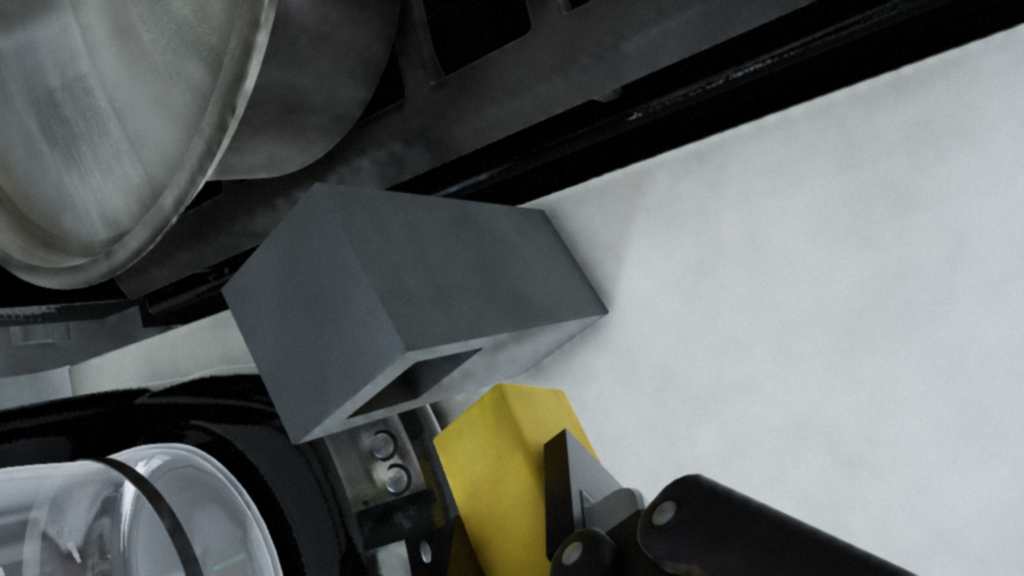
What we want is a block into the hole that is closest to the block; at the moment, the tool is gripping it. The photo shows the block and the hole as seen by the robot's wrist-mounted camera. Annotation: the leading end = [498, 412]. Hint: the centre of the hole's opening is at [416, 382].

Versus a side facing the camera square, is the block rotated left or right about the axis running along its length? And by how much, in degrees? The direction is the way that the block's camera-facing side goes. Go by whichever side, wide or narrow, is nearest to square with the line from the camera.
left, 36°

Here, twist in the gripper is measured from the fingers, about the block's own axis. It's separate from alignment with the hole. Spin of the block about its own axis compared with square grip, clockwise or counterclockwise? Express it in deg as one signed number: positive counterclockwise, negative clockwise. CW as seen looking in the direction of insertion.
12

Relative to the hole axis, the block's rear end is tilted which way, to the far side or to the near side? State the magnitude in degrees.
near side, 15°

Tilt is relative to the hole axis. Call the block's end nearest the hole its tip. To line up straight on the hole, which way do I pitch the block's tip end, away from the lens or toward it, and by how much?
Toward the lens, 15°

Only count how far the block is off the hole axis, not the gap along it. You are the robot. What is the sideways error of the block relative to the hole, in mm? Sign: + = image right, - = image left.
+14.5 mm

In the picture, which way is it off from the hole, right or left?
right

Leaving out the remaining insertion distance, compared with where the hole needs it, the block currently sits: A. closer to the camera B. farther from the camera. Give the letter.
B

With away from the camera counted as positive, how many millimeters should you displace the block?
-10.8 mm

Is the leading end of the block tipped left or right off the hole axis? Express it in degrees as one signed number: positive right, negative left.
6

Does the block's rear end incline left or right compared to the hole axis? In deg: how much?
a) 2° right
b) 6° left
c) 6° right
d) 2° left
b

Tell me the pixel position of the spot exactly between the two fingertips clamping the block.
[531, 510]

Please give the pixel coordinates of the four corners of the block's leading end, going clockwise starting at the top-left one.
[430, 438], [497, 380], [563, 387], [499, 439]

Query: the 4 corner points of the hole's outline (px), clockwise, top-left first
[344, 419], [415, 362], [484, 347], [417, 398]

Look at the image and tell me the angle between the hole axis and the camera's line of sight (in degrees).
78°

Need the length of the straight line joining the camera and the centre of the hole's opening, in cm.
16.9 cm

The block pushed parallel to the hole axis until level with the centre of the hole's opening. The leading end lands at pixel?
[470, 362]
